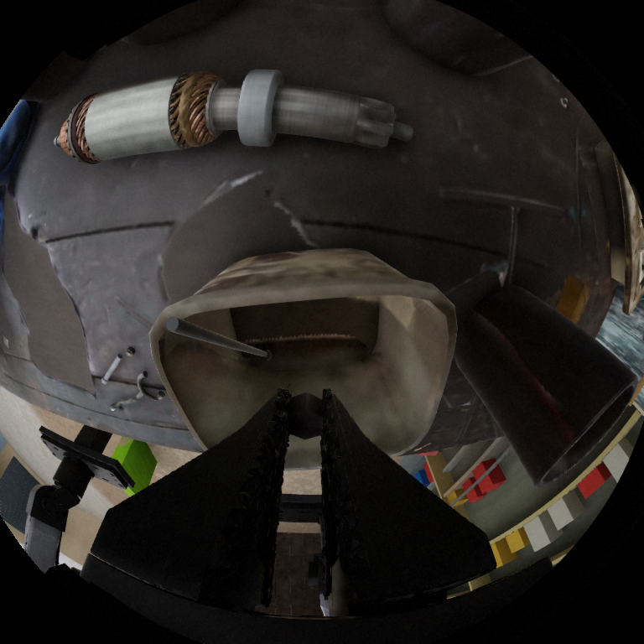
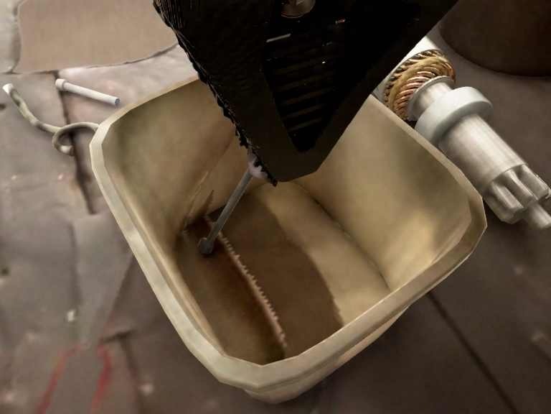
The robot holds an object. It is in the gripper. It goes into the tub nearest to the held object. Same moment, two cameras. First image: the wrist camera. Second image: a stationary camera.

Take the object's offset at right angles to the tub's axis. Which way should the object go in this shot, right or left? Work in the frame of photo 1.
It should go right.
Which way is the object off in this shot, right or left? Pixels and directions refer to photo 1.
It's off to the left.
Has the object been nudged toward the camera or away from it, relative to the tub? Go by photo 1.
Toward it
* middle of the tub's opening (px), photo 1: (308, 408)
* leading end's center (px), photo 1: (306, 408)
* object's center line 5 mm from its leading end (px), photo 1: (305, 417)
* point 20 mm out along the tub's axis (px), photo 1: (309, 449)
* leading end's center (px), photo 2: (274, 164)
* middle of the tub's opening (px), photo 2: (272, 168)
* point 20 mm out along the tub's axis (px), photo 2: (270, 125)
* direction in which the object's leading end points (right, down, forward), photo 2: [0.04, 0.62, 0.78]
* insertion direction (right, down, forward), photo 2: [0.03, 0.56, 0.83]
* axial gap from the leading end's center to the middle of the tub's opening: 0.8 mm
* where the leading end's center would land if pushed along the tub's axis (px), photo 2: (274, 165)
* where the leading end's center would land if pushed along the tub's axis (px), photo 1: (306, 406)
